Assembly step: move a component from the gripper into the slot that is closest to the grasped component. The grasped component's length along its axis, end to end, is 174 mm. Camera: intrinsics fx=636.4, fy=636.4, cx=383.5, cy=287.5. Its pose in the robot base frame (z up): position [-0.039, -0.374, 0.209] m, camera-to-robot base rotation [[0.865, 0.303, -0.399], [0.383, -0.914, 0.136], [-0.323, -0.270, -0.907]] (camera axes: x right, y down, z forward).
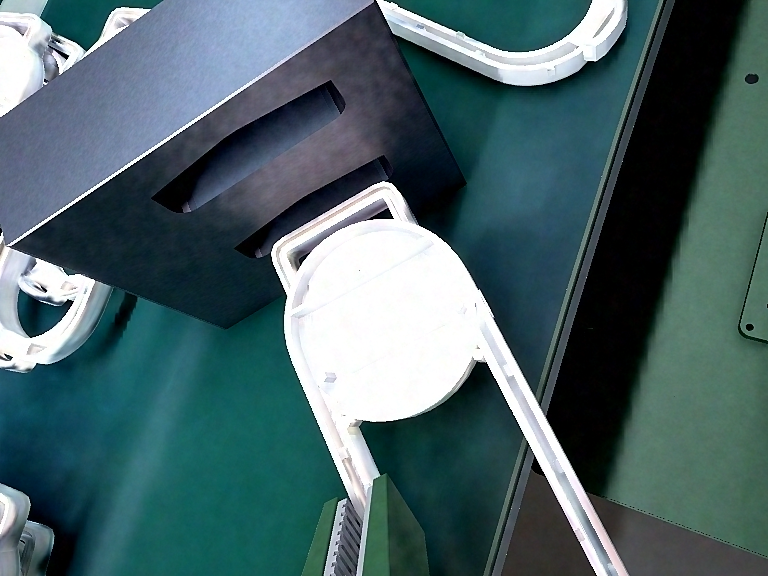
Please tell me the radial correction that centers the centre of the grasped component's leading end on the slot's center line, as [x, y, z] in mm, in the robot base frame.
[-3.0, -3.5, 0.5]
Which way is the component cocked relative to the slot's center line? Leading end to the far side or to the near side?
near side
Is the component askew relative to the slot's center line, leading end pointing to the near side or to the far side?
near side
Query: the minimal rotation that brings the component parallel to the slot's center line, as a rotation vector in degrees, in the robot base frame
[-5, -6, 2]
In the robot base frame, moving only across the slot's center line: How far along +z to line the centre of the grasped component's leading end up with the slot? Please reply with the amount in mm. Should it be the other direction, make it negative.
+0.5
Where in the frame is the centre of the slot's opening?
[313, 208]
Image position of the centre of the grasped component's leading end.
[332, 215]
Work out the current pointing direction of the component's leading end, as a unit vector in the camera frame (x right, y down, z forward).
[-0.42, -0.87, 0.27]
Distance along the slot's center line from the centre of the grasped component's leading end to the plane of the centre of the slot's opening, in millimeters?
6.0 mm
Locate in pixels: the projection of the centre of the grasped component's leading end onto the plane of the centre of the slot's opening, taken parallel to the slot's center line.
[325, 202]
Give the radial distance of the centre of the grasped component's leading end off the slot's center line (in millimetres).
4.7 mm
